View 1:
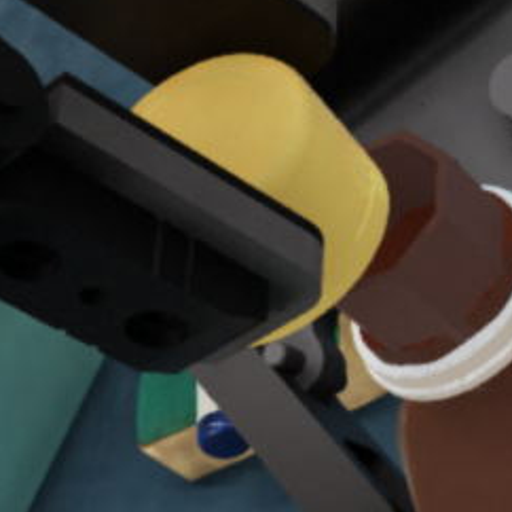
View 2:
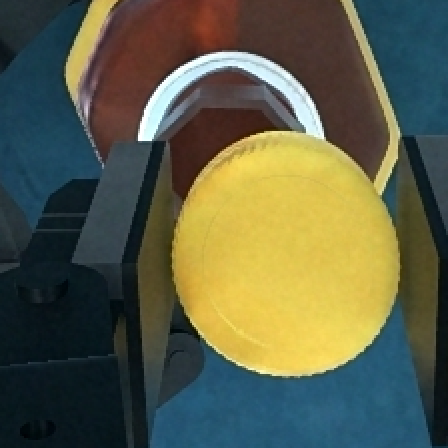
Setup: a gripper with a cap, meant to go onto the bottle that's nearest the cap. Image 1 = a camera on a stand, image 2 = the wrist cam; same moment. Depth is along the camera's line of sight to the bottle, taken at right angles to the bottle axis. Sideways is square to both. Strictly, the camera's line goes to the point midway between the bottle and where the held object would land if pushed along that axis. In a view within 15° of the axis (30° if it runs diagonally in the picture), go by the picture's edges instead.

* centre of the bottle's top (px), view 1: (367, 211)
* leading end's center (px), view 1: (279, 245)
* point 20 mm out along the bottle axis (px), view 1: (270, 123)
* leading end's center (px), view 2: (287, 237)
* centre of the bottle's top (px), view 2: (229, 178)
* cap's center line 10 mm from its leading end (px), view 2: (288, 249)
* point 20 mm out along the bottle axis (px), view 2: (225, 213)
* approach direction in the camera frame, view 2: [0.02, -0.21, 0.98]
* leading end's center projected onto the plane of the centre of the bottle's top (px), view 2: (285, 221)
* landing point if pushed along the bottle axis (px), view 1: (322, 281)

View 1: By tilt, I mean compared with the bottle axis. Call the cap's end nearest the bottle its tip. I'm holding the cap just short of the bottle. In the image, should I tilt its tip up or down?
Up

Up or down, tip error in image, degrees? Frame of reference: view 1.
Down 5°

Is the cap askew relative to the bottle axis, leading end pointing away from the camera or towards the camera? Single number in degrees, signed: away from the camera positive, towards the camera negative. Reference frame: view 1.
4

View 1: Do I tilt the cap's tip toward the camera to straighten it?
Yes.
